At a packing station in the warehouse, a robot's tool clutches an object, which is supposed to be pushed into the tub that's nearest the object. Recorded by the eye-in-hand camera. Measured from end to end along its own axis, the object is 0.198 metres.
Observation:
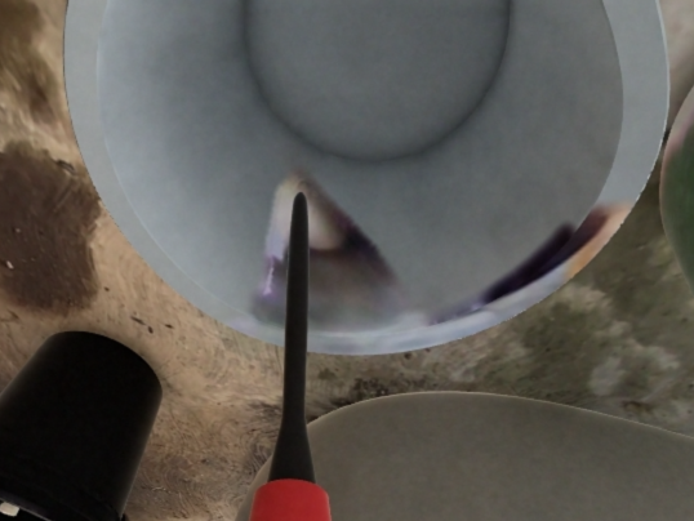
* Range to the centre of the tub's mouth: 26.1 cm
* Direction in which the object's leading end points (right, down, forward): [0.03, -0.81, 0.59]
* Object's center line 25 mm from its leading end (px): [299, 237]

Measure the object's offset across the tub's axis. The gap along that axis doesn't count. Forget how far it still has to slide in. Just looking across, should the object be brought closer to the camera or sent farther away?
closer

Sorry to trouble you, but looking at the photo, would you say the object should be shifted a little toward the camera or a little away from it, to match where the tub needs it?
toward

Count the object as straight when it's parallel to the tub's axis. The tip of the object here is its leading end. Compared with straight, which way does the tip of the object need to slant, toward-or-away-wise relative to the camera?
Away from the camera

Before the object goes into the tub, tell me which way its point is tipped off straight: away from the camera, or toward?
Toward
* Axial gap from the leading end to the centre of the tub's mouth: 16.8 mm

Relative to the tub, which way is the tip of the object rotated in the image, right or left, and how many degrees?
Left, 11 degrees
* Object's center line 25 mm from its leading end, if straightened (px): [288, 230]
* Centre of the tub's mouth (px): [338, 157]
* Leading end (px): [300, 195]
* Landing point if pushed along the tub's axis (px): [307, 174]
